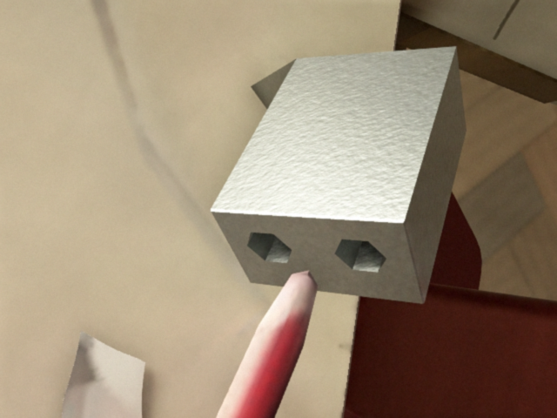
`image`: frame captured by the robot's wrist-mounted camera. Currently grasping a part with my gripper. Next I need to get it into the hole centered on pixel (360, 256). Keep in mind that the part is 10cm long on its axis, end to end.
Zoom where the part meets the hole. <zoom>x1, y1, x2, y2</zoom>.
<zoom>220, 118, 520, 418</zoom>
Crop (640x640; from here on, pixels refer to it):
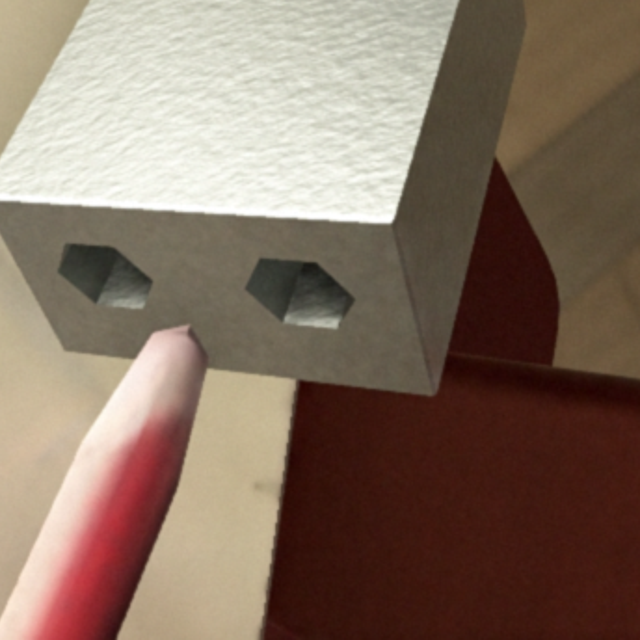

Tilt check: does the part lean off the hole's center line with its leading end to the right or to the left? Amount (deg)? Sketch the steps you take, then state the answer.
Leading end at (190, 324)
20 mm back along its center line: (101, 531)
If it were straight, that would be at (108, 528)
The difference has a component of 6.6 px to the left
At about 12.9 px/mm, that's 6.6 / 12.9 = 0.5 mm
Its tail end leans asin(0.5 / 20) = 1° that way, so its leading end points to the right
Answer: right, 1 degree

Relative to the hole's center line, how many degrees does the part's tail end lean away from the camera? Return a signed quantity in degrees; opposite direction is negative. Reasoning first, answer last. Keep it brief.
If it were straight, the part would be seen about 58° from end-on
It's seen about 61° from end-on
Its tail end leans 61 - 58 = 3° further from the camera, so its leading end points nearer to the camera
Answer: 3

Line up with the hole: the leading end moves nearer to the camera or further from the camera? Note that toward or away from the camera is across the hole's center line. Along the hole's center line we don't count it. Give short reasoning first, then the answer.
Leading end at (190, 324), hole at (299, 293)
Gap along the axis ≈ 10.5 mm
Pushed straight in, it lands at (226, 234)
Its miss has a component of 30.7 px nearer to the camera
Scale that way ≈ 6.33 px/mm
Offset = 30.7 / 6.33 = 4.8 mm
Answer: further

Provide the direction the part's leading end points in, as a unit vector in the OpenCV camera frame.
[0.38, -0.75, 0.54]

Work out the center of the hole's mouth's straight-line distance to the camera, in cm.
12.0 cm
